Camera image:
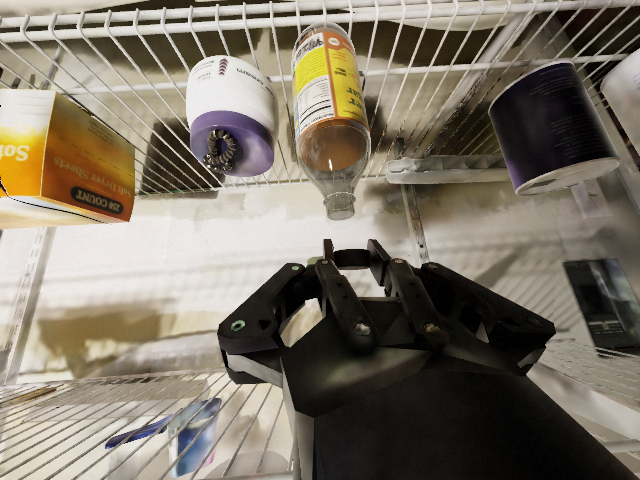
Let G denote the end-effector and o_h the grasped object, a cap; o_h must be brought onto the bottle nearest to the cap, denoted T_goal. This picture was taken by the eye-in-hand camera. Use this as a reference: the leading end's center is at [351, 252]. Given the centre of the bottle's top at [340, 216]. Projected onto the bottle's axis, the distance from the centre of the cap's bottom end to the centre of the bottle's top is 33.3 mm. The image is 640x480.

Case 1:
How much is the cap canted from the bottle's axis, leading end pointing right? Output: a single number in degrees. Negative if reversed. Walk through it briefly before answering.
Leading end at [351, 252]
10 mm back along its center line: [351, 264]
If it were straight, that would be at [352, 264]
The difference has a component of 0.7 px left
At about 1.28 px/mm, that's 0.7 / 1.28 = 0.5 mm
Its rear end leans asin(0.5 / 10) = 3° that way, so its leading end points right
Answer: 3
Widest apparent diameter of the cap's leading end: 38 px
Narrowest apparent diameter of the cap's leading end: 7 px
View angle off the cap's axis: 79°
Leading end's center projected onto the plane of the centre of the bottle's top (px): [346, 213]
